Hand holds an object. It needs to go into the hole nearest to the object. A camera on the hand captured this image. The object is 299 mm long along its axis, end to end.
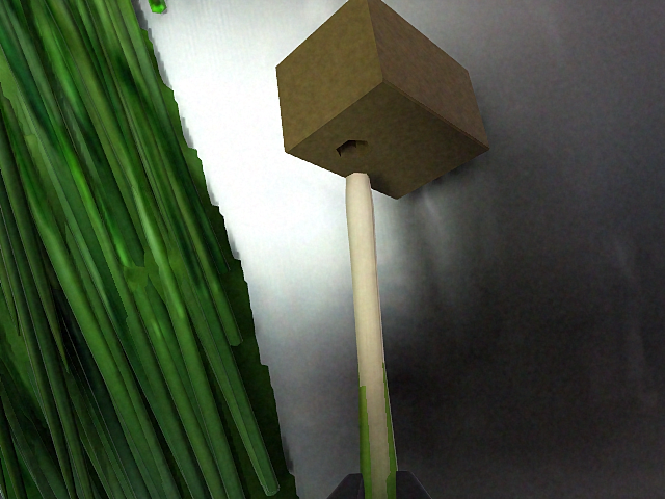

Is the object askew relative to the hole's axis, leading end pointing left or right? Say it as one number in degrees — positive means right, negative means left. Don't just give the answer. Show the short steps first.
Leading end at [357, 173]
50 mm back along its center line: [373, 381]
If it were straight, that would be at [391, 377]
The difference has a component of 19.0 px left
At about 4.72 px/mm, that's 19.0 / 4.72 = 4.0 mm
Its rear end leans asin(4.0 / 50) = 5° that way, so its leading end points right
So: 5

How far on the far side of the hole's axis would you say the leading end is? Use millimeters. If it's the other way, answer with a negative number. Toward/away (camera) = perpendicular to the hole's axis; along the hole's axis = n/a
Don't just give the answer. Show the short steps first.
Leading end at [357, 173], hole at [353, 149]
Gap along the axis ≈ 7.1 mm
Pushed straight in, it lands at [353, 149]
Its miss has a component of 0.5 px closer to the camera
Scale that way ≈ 2.22 px/mm
Offset = 0.5 / 2.22 = 0.2 mm
So: -0.2

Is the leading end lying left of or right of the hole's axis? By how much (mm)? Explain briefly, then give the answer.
Leading end at [357, 173], hole at [353, 149]
Gap along the axis ≈ 7.1 mm
Pushed straight in, it lands at [353, 149]
Its miss has a component of 0.3 px left
Scale that way ≈ 3.98 px/mm
Offset = 0.3 / 3.98 = 0.1 mm
So: left, 0.1 mm

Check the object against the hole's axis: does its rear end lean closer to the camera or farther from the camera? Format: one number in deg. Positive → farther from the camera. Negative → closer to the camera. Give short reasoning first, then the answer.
If it were straight, the object would be seen about 59° from end-on
It's seen about 63° from end-on
Its rear end leans 63 - 59 = 4° farther from the camera, so its leading end points closer to the camera
So: 4
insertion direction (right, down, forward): [-0.12, -0.91, 0.39]
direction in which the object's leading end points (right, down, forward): [-0.05, -0.95, 0.32]
